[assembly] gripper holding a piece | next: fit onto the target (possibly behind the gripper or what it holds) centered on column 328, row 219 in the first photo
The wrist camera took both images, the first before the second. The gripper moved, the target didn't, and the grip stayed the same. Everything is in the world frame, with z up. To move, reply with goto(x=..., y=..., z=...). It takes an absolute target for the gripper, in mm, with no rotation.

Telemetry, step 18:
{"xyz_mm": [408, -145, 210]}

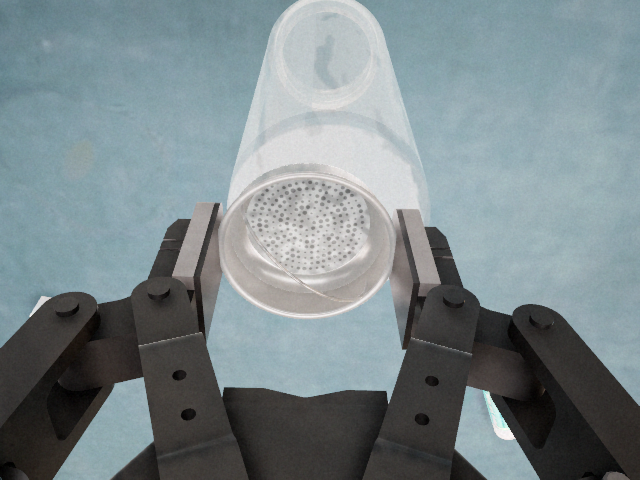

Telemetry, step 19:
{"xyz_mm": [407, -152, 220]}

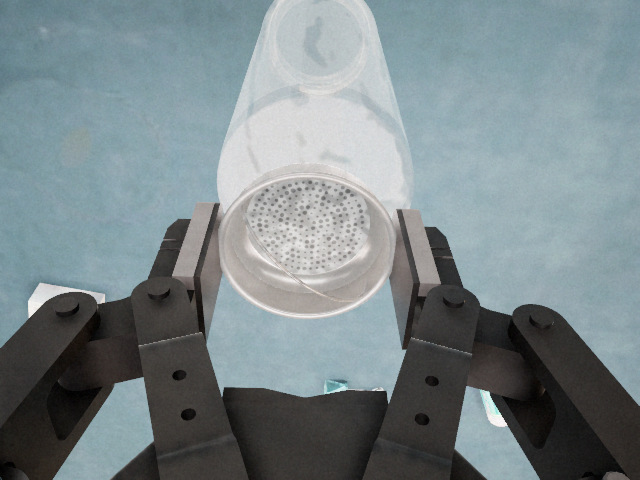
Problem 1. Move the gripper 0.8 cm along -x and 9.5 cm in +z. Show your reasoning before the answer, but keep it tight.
Now at [407, -152, 220]
Move by [-8, 0, 95]
x: 407 - 8 = 399
y: -152 + 0 = -152
z: 220 + 95 = 315
Answer: goto(x=399, y=-152, z=315)
